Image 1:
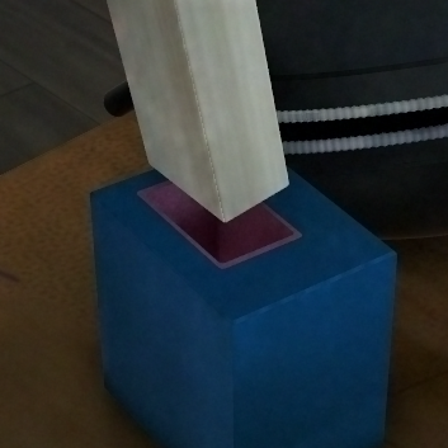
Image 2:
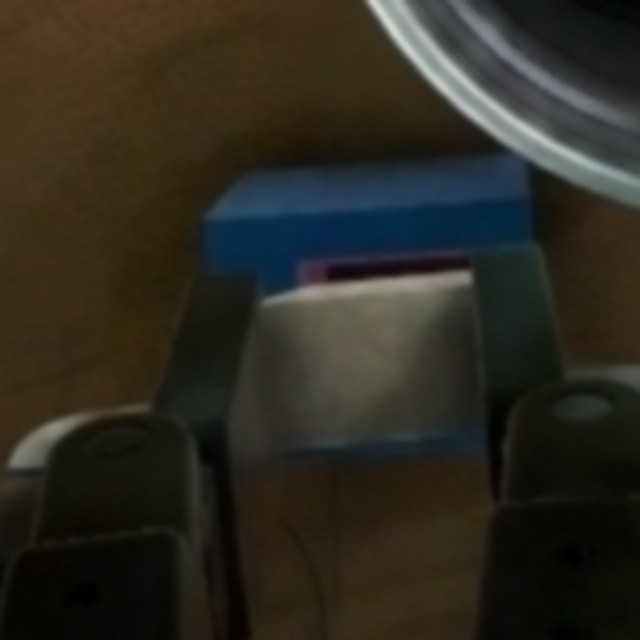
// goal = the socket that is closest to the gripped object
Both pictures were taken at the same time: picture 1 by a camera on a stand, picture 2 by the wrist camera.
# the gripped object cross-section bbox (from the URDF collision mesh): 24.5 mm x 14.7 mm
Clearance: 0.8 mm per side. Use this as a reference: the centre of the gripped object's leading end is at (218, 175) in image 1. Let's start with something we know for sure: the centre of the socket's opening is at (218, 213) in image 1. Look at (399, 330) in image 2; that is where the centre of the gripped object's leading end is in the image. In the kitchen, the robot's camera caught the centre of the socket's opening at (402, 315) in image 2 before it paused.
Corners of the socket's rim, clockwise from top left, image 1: (143, 194), (215, 167), (295, 233), (221, 264)
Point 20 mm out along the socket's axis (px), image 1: (217, 121)
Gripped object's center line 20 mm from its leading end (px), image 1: (198, 85)
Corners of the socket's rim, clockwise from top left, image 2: (306, 266), (489, 253), (497, 365), (316, 377)
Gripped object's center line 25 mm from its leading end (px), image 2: (392, 340)
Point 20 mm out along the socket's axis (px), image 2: (394, 348)
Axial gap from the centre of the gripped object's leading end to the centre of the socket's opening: 8.6 mm
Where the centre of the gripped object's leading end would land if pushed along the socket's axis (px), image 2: (402, 316)
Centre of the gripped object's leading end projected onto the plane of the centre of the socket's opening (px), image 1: (219, 213)
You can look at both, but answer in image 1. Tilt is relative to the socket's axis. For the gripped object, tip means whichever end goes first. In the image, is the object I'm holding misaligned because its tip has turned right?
Yes
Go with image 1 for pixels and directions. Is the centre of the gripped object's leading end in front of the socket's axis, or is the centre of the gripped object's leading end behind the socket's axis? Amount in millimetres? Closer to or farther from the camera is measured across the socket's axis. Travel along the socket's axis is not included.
0.1 mm behind
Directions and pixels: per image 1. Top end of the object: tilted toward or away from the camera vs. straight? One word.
toward
